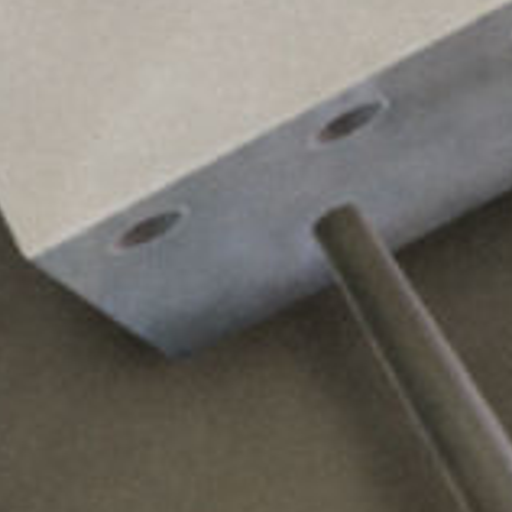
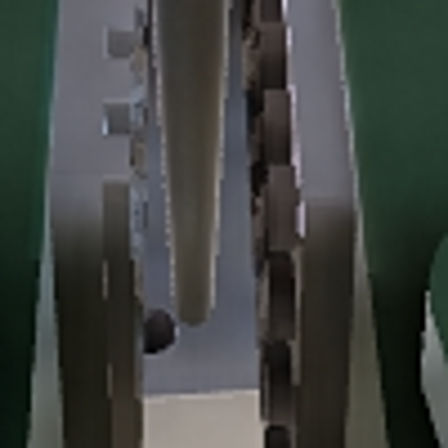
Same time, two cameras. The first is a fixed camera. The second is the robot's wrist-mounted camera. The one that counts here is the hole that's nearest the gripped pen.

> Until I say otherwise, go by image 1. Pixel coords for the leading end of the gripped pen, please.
(329, 209)

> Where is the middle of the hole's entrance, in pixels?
(348, 123)

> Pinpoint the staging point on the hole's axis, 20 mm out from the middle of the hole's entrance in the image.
(479, 367)

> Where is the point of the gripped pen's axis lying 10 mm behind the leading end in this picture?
(398, 325)

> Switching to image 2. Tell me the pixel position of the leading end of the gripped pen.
(193, 312)

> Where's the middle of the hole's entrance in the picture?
(148, 330)

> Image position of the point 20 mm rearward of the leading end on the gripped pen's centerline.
(192, 200)

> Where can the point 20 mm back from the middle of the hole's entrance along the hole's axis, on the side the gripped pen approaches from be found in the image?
(149, 192)

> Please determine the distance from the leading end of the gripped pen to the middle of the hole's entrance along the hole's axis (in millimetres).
5.6

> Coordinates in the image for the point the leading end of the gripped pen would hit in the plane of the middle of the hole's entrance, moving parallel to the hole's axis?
(192, 349)

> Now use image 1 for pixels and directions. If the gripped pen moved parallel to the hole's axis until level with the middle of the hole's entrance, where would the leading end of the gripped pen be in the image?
(292, 141)

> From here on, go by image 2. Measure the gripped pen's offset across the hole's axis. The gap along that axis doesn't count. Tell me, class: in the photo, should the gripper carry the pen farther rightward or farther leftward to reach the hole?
It should carry it farther leftward.

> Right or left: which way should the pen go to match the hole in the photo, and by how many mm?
Left, 4.5 mm

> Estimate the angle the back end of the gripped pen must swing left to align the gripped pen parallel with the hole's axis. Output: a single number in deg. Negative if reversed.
-1

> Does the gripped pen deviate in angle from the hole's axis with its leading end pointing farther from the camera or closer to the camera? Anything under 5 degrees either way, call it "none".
farther

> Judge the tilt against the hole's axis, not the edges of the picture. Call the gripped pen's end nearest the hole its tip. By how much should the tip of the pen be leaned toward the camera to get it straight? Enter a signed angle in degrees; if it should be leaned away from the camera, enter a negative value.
10°

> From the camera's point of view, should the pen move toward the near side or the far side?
Toward the far side.

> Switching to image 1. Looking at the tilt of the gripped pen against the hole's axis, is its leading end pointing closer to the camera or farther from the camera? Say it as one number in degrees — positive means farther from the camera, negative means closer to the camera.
10

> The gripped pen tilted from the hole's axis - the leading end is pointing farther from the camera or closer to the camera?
farther
